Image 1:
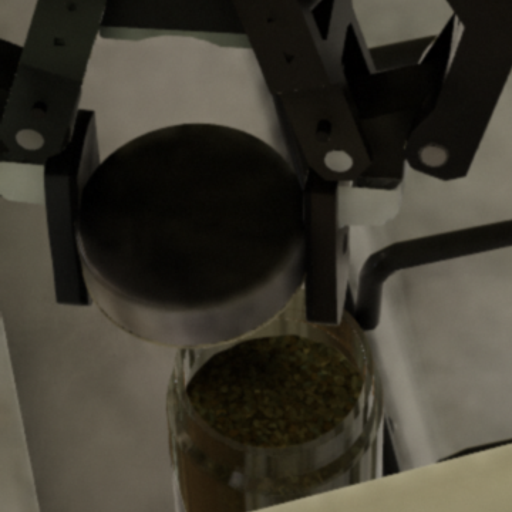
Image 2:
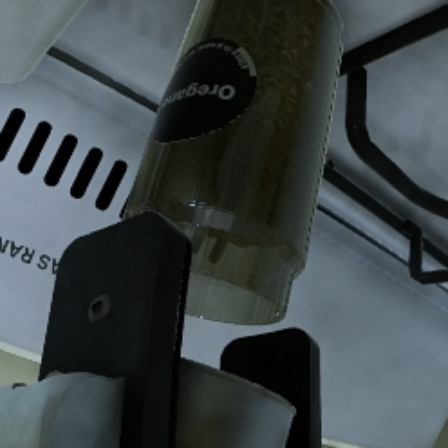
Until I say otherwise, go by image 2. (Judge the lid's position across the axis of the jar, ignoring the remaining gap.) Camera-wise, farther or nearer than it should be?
Nearer
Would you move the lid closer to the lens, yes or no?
No
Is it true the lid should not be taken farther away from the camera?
No
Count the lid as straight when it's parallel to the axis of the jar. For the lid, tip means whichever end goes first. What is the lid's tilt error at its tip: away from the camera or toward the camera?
The tip is off by 3° away from the camera.
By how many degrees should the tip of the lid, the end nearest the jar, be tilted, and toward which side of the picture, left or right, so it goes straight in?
3° to the left
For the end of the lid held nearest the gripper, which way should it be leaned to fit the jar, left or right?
right
